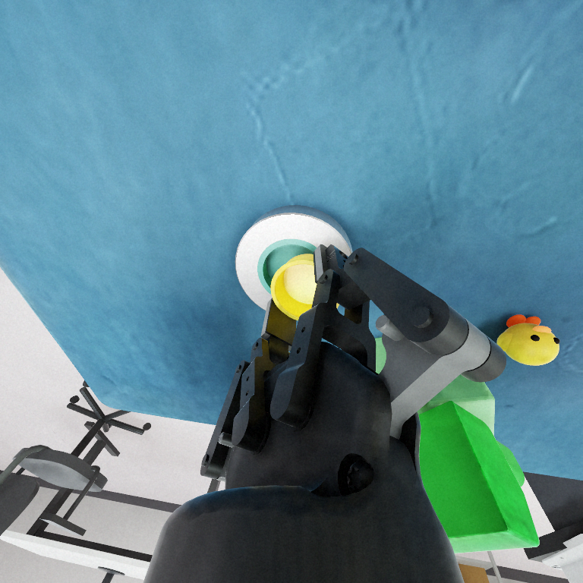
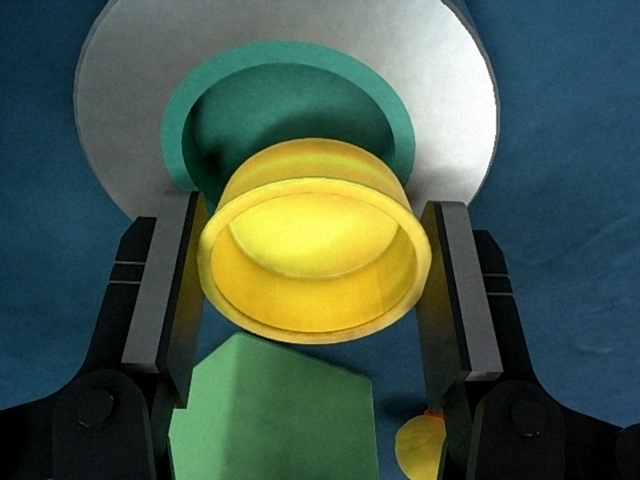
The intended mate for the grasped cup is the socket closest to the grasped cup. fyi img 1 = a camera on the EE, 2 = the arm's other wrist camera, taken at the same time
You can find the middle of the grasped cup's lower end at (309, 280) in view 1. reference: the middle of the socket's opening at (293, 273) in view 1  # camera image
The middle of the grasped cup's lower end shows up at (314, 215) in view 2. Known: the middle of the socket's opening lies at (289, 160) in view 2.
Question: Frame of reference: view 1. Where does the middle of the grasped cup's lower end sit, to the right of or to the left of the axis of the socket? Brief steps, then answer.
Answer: Leading end at (309, 280), socket at (293, 273)
Gap along the axis ≈ 5.4 mm
Pushed straight in, it lands at (309, 276)
Its miss has a component of 16.9 px to the right
Scale that way ≈ 1.35 px/mm
Offset = 16.9 / 1.35 = 12.5 mm
So: Right

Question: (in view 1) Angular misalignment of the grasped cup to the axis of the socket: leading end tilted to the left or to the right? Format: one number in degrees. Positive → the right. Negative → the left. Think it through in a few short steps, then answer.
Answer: Leading end at (309, 280)
10 mm back along its center line: (307, 287)
If it were straight, that would be at (307, 287)
The difference has a component of 1.1 px to the left
At about 1.46 px/mm, that's 1.1 / 1.46 = 0.8 mm
Its rear end leans asin(0.8 / 10) = 5° that way, so its leading end points to the right
So: 5

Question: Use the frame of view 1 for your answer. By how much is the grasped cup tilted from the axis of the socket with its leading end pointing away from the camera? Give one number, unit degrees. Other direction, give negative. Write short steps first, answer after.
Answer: If it were straight, the grasped cup would be seen about 31° from end-on
It's seen about 28° from end-on
Its rear end leans 31 - 28 = 3° nearer to the camera, so its leading end points further from the camera
So: 3
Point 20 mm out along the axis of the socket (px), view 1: (289, 288)
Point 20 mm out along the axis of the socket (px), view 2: (284, 227)
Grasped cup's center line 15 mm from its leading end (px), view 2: (314, 262)
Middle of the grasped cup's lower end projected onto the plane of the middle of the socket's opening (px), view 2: (314, 198)

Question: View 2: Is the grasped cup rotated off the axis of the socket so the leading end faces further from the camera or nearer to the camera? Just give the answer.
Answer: Further

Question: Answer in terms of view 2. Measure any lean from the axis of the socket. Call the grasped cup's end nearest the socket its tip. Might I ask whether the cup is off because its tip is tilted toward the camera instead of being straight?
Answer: No
